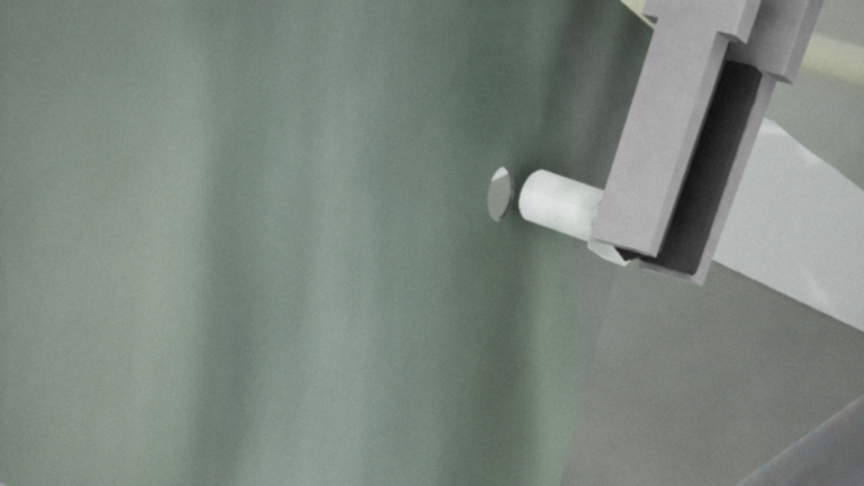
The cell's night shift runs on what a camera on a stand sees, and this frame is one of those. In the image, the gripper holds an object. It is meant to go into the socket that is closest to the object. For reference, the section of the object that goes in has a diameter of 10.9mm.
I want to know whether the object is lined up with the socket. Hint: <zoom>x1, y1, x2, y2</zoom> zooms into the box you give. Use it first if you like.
<zoom>430, 120, 600, 290</zoom>
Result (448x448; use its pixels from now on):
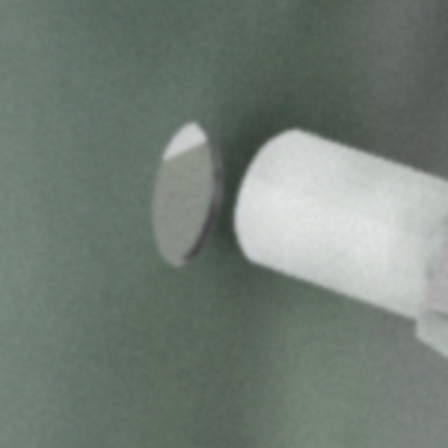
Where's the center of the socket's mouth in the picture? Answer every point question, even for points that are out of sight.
x=187, y=194
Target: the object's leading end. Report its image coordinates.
x=270, y=194
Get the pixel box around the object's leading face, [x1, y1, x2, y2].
[231, 126, 309, 261]
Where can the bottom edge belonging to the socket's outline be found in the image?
x=175, y=266
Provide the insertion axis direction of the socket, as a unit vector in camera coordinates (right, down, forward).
[-0.86, -0.15, 0.48]
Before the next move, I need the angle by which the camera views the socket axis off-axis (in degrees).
62°
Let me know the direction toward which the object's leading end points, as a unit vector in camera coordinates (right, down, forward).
[-0.81, -0.30, 0.50]
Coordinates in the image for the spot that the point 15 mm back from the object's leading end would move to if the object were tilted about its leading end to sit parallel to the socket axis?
x=439, y=221
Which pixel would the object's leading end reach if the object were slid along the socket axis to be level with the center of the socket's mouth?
x=228, y=187
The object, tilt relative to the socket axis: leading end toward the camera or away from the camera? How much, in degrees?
away, 2°
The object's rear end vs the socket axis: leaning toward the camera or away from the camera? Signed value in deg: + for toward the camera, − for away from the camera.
+2
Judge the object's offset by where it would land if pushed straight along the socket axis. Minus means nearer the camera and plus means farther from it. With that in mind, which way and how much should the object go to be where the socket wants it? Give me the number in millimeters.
-7 mm
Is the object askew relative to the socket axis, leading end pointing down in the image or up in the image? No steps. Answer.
up
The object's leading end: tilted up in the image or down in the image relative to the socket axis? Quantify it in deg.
up, 9°
